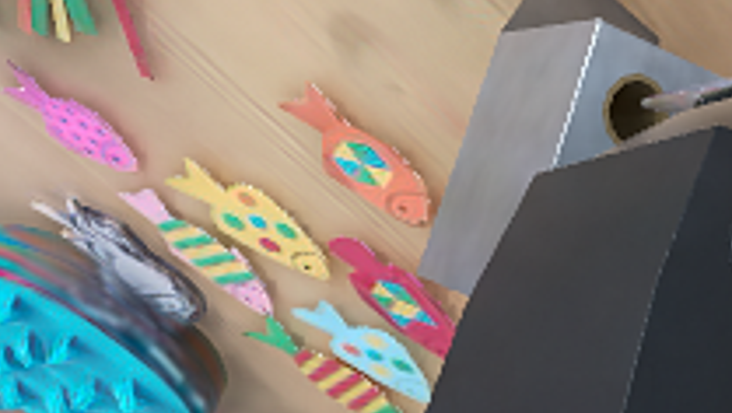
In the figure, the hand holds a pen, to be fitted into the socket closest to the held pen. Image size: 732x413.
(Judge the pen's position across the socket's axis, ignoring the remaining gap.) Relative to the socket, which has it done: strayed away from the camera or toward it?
away
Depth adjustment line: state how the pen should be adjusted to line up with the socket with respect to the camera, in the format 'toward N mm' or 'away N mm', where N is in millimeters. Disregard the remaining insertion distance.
toward 1.8 mm
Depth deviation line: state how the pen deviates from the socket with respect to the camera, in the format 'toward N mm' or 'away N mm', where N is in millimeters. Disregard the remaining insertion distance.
away 1.8 mm
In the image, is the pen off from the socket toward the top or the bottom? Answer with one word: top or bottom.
top
